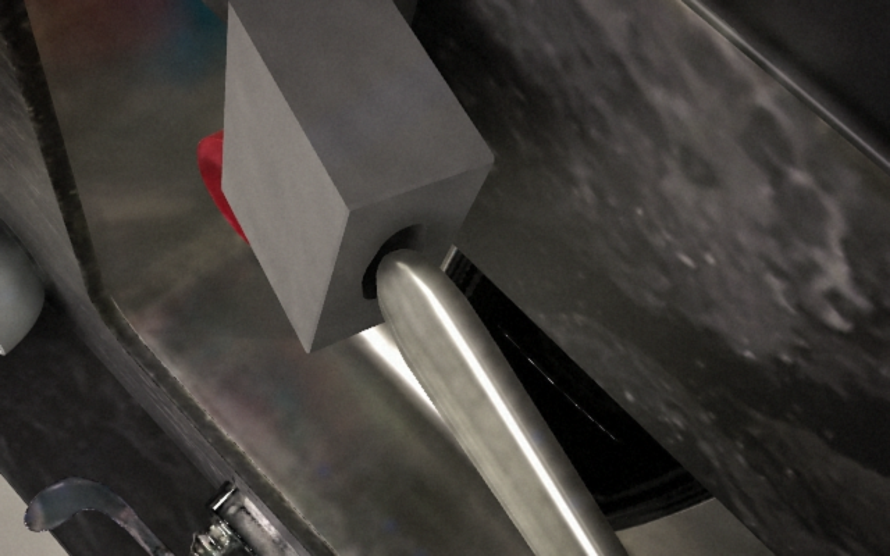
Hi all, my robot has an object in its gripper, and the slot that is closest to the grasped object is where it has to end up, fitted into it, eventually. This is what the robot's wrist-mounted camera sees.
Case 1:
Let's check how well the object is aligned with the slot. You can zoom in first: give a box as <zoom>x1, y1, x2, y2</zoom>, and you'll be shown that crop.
<zoom>240, 76, 720, 556</zoom>
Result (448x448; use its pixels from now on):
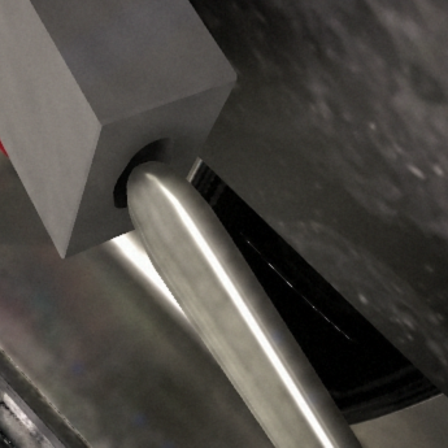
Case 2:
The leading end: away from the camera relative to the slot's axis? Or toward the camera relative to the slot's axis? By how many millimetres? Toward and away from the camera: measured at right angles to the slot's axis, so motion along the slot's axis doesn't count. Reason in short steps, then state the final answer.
Leading end at [135, 169], slot at [142, 175]
Gap along the axis ≈ 1.7 mm
Pushed straight in, it lands at [129, 160]
Its miss has a component of 19.7 px toward the camera
Scale that way ≈ 2.27 px/mm
Offset = 19.7 / 2.27 = 8.7 mm
=> toward, 8.7 mm
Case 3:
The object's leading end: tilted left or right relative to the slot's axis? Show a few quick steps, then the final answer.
Leading end at [135, 169]
30 mm back along its center line: [245, 335]
If it were straight, that would be at [234, 341]
The difference has a component of 11.9 px right
At about 7.07 px/mm, that's 11.9 / 7.07 = 1.7 mm
Its back end leans asin(1.7 / 30) = 3° that way, so its leading end points left
=> left
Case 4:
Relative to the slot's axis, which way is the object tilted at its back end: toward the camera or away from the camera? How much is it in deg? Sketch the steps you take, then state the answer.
Leading end at [135, 169]
30 mm back along its center line: [245, 335]
If it were straight, that would be at [234, 341]
The difference has a component of 0.9 px away from the camera
At about 0.83 px/mm, that's 0.9 / 0.83 = 1.1 mm
Its back end leans asin(1.1 / 30) = 2° that way, so its leading end points toward the camera
=> away, 2°
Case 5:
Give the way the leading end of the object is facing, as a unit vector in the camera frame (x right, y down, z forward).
[-0.54, -0.80, 0.27]
